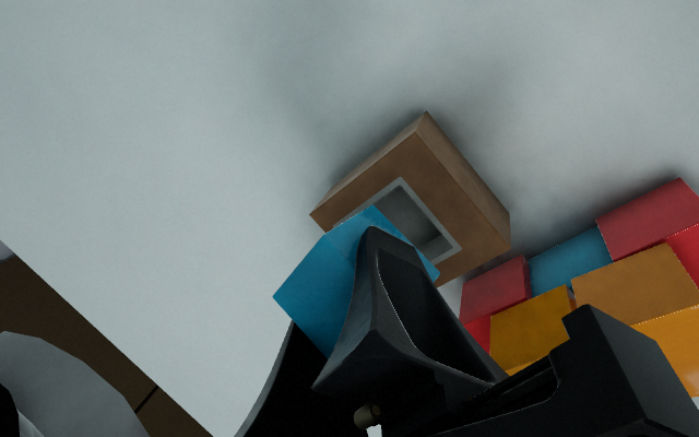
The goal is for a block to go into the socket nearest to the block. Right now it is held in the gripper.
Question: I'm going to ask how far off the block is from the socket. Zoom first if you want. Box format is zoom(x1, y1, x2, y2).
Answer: zoom(290, 90, 540, 340)
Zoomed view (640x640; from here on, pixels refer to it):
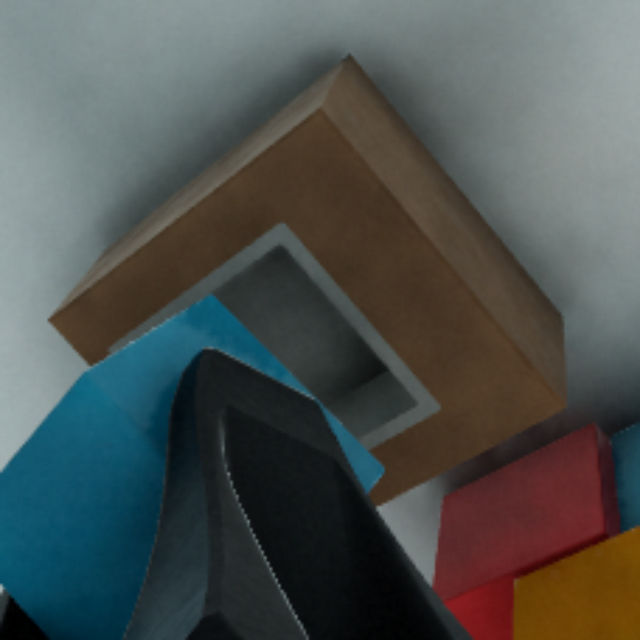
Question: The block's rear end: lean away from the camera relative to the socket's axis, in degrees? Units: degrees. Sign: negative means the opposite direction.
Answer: -4.0
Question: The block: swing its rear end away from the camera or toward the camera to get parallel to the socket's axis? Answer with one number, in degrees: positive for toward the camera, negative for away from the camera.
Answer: -4.0
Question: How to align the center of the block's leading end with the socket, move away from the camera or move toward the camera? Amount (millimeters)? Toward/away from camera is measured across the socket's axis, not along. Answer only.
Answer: away, 2.4 mm
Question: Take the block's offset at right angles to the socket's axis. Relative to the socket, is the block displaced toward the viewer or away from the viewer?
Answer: Toward the viewer
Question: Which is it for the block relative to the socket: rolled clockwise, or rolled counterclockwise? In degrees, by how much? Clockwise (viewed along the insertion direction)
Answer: counterclockwise, 11.6°
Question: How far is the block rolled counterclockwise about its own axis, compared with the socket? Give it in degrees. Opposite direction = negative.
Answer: 11.6
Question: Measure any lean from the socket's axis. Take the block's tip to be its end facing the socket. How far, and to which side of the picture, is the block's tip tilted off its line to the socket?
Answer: 13.7° to the right
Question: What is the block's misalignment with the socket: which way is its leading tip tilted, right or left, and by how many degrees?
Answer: Right, 13.7 degrees
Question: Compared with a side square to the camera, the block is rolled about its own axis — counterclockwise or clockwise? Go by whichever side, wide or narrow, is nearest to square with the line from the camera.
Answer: counterclockwise
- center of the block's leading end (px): x=226, y=450
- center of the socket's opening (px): x=268, y=378
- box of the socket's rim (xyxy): [126, 242, 419, 497]
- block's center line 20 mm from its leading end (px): x=171, y=500
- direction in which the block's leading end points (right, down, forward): [0.48, -0.30, 0.83]
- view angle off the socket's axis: 32.1°
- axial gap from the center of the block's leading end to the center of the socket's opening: 30.1 mm
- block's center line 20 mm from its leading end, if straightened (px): x=196, y=521
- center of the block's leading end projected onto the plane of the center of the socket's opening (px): x=262, y=364
